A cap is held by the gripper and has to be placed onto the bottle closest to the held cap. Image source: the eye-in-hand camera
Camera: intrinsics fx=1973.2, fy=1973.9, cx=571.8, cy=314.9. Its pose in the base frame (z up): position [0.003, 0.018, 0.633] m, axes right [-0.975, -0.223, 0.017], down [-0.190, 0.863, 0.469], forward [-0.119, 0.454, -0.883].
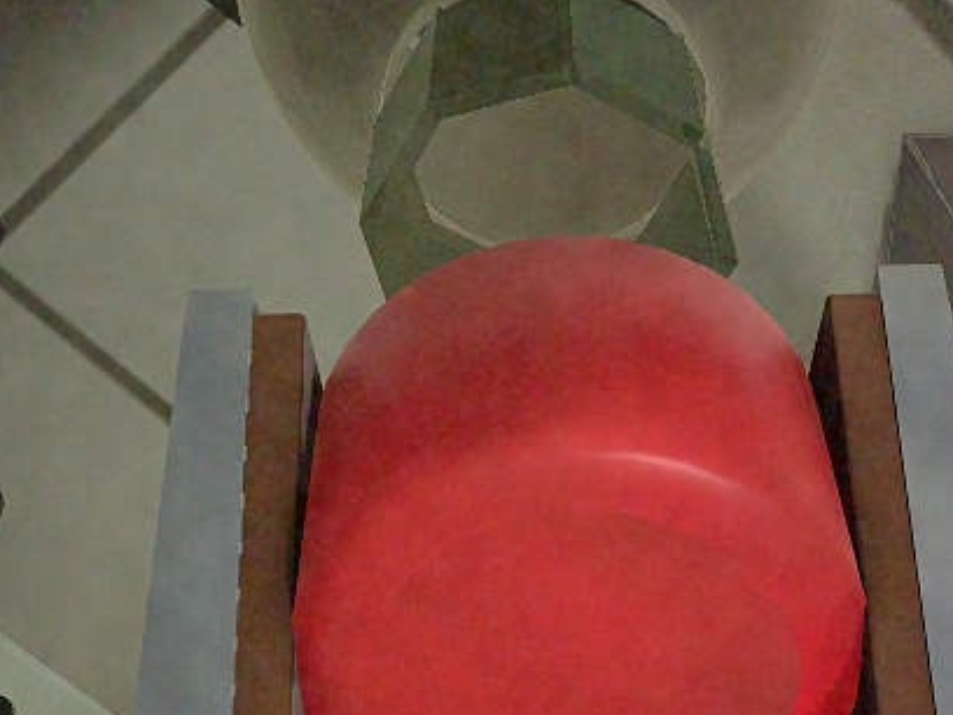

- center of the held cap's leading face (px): (566, 436)
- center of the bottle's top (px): (550, 244)
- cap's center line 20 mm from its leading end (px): (579, 649)
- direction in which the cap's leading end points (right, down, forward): [-0.04, -0.53, 0.85]

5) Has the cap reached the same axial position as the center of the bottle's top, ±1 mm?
no
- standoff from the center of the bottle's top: 15 mm
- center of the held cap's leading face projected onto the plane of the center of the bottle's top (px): (563, 325)
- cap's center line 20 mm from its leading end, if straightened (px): (571, 629)

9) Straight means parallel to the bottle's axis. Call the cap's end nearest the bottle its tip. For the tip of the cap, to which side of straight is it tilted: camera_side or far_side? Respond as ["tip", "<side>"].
["tip", "camera_side"]

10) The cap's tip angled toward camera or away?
toward

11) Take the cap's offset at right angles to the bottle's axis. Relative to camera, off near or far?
Far

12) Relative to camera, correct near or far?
Near

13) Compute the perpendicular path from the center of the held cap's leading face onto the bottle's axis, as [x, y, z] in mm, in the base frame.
[2.2, -5.9, 0.0]

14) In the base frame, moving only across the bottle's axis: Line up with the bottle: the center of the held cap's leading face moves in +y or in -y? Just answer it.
-y

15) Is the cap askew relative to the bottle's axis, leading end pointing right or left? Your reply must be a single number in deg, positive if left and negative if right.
1.2

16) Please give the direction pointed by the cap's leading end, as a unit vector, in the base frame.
[0.04, -0.06, -1.00]

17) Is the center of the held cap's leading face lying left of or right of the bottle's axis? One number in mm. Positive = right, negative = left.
1

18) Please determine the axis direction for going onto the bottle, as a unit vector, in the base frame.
[0.00, 0.00, -1.00]
